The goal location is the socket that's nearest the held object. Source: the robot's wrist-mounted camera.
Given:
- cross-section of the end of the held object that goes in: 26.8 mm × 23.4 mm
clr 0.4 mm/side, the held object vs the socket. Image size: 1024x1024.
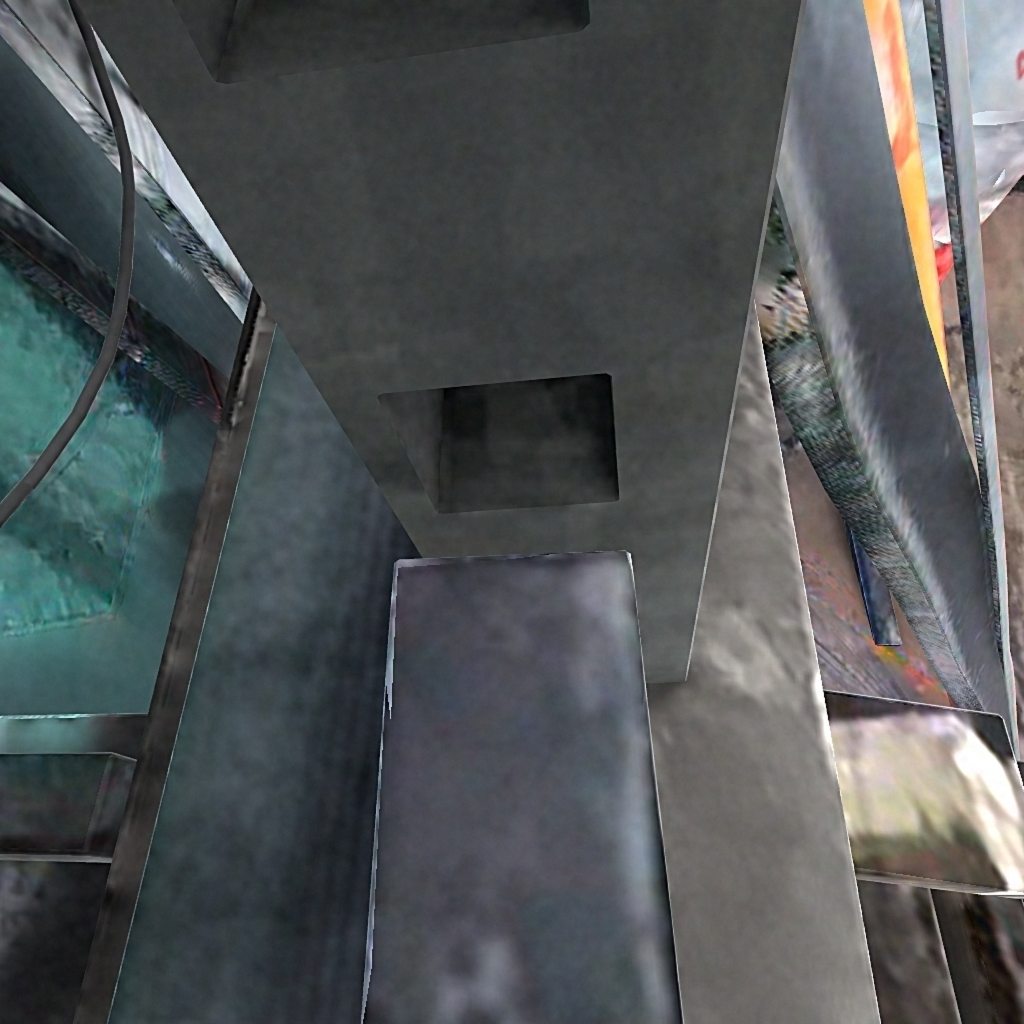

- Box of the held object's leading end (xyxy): [393, 547, 632, 628]
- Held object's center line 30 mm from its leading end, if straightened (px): (510, 913)
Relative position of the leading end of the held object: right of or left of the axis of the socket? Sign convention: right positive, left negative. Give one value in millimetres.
-0.1
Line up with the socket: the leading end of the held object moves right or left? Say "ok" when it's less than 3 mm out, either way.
ok
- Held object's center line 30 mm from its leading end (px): (516, 913)
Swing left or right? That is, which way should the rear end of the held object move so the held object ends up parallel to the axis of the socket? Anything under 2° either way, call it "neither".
neither
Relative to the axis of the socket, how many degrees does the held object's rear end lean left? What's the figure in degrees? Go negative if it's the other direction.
-1
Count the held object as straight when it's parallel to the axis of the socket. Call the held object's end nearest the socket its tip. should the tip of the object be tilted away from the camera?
yes
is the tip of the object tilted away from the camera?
no
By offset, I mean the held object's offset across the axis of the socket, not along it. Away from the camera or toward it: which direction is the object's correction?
Away from the camera.
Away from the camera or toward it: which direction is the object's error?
Toward the camera.
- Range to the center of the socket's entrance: 9.2 cm
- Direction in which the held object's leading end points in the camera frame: [-0.02, -0.92, 0.40]
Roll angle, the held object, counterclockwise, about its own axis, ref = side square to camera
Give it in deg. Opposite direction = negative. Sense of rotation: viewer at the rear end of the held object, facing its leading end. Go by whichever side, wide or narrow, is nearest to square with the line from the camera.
-1
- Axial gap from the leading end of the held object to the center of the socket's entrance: 17.7 mm
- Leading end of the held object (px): (510, 594)
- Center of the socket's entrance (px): (511, 453)
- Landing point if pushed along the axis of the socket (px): (510, 450)
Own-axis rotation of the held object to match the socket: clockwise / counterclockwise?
Counterclockwise
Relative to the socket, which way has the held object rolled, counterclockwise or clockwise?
Clockwise
